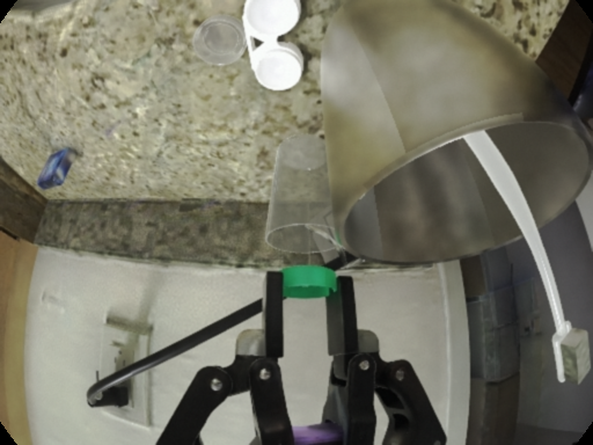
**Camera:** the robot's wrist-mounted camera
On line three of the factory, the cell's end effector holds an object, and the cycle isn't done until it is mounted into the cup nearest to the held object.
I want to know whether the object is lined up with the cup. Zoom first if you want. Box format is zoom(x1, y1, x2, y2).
zoom(190, 100, 410, 320)
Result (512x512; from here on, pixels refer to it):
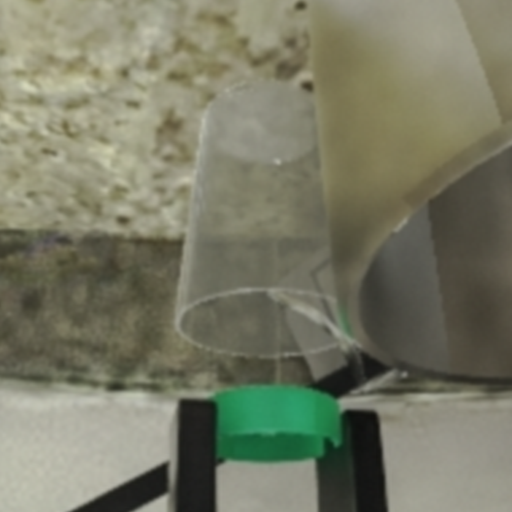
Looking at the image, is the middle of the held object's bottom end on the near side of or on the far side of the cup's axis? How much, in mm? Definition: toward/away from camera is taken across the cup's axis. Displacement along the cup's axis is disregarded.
31 mm to the near side
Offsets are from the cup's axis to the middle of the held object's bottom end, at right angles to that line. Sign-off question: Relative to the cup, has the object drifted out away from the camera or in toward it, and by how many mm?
In toward the camera, 31 mm
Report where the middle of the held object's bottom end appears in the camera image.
x=269, y=406
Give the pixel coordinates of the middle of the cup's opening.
x=268, y=328
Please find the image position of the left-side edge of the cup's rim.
x=180, y=328
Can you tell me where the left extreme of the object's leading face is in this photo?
x=199, y=406
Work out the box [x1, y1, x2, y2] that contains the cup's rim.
[179, 291, 357, 355]
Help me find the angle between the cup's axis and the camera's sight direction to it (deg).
69.0
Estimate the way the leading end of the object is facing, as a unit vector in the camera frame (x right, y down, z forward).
[0.01, -0.87, 0.48]
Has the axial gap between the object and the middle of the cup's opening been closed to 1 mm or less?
No
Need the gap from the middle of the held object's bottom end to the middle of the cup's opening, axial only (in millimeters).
30
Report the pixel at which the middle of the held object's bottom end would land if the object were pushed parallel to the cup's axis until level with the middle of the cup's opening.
x=268, y=280
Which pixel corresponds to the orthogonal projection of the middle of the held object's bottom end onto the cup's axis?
x=268, y=433
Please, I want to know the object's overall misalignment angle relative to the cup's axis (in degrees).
3.7
